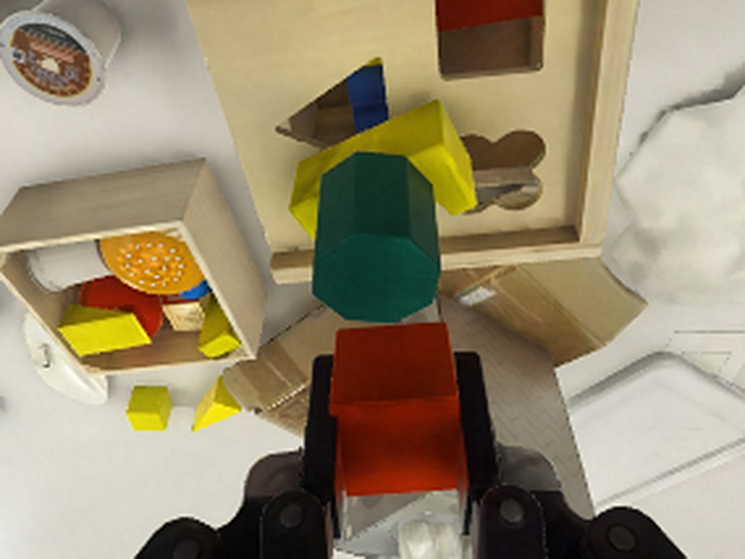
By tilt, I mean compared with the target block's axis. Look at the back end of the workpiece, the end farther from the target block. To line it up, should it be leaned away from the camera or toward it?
Away
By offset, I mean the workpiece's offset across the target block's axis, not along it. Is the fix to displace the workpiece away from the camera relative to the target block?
No
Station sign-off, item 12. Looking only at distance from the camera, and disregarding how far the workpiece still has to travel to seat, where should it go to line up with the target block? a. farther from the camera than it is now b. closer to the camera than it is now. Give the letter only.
b
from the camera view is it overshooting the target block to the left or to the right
to the right
